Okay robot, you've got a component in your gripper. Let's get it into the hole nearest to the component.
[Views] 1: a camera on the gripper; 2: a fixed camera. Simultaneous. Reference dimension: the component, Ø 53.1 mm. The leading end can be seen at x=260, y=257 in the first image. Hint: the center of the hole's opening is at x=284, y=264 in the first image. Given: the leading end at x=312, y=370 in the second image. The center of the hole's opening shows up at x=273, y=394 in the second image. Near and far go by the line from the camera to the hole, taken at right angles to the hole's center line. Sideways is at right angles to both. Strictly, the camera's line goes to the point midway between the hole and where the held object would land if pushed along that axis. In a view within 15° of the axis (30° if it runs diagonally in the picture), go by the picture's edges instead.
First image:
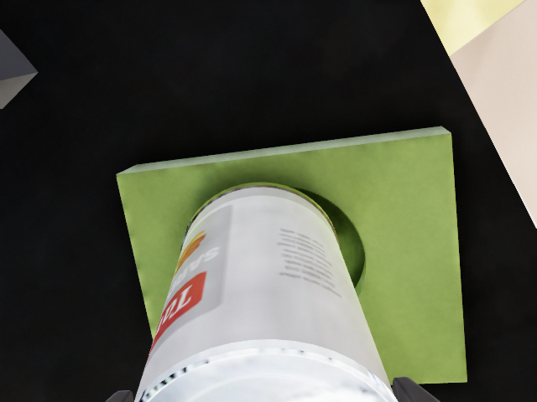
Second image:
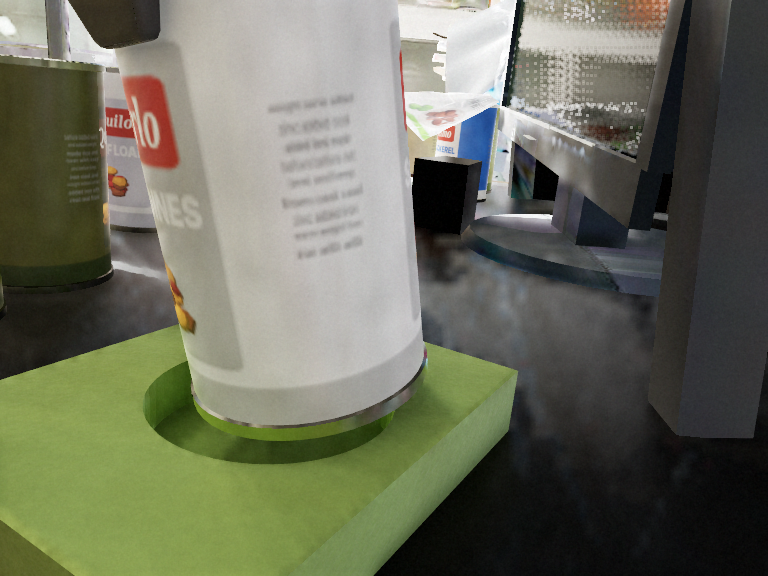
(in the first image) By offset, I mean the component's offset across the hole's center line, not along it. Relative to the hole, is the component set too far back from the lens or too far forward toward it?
Too far forward toward the lens, 1.5 mm.
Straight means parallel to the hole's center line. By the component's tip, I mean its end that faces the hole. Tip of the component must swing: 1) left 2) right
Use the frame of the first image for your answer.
2
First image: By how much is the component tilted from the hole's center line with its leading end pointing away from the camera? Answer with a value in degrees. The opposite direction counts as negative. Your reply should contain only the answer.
-0.6
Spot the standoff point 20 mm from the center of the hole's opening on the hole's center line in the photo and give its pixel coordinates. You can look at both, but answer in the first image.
x=276, y=288
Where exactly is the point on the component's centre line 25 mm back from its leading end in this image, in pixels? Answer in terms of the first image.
x=261, y=294
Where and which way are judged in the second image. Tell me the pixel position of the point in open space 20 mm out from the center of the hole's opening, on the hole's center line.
x=276, y=312
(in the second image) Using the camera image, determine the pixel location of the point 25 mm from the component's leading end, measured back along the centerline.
x=296, y=269
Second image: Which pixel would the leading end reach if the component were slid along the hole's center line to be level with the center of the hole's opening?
x=310, y=391
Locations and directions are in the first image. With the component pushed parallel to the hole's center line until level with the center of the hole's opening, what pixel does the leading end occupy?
x=263, y=251
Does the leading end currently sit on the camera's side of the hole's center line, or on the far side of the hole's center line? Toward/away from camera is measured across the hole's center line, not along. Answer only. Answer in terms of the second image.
far side
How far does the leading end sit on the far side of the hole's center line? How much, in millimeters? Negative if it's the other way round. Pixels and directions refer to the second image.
1.9
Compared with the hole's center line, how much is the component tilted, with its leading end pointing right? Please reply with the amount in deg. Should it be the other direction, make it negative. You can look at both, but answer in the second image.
10.7
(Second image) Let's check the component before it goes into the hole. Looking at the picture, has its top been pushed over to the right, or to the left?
Left
